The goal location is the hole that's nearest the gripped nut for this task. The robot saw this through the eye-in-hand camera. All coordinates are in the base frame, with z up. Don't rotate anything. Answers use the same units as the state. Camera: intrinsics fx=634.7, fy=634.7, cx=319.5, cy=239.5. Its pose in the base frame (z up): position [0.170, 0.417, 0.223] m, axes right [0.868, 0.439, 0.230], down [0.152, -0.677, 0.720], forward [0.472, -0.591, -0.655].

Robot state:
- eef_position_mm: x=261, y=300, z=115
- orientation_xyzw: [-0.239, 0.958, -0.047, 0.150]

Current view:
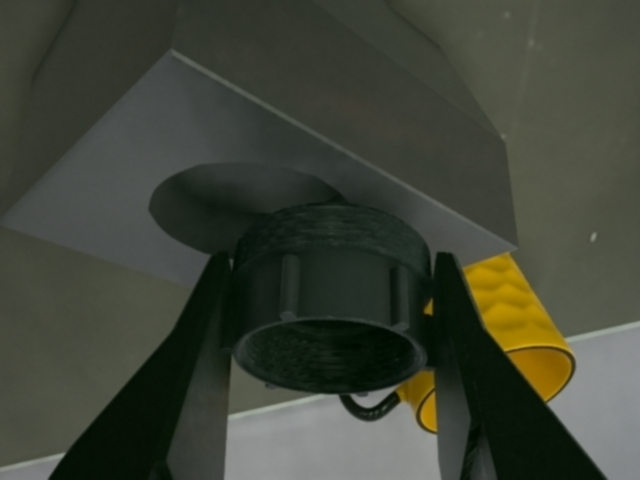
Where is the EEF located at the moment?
x=261, y=300, z=115
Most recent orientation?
[-0.239, 0.958, -0.047, 0.150]
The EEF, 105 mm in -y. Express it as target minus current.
x=0, y=-105, z=0
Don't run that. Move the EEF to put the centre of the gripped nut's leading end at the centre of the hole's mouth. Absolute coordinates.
x=242, y=294, z=97
